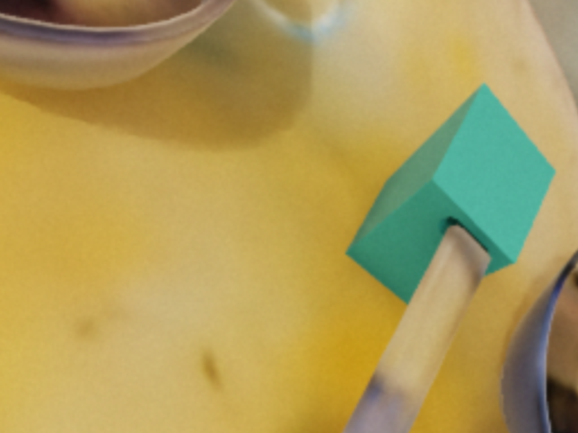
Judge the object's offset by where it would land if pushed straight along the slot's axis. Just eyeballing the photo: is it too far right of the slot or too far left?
It's too far right.

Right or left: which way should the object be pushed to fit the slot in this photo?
It should be pushed to the left.
